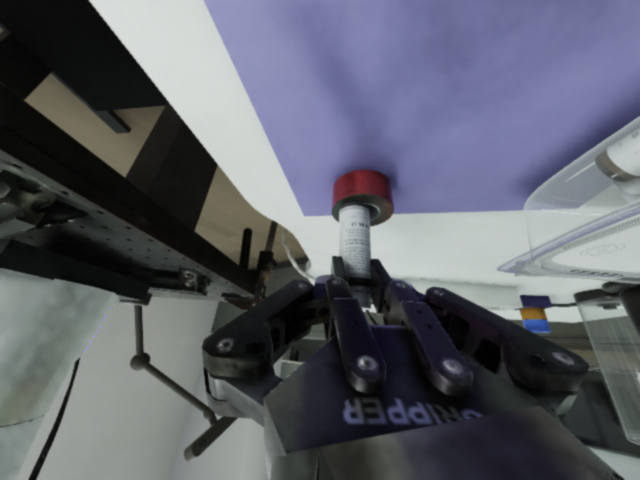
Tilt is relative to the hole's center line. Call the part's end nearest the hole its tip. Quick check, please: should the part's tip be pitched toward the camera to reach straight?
No
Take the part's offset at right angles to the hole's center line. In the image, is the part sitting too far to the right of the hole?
No
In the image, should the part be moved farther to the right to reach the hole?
Yes
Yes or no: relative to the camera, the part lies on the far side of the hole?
No
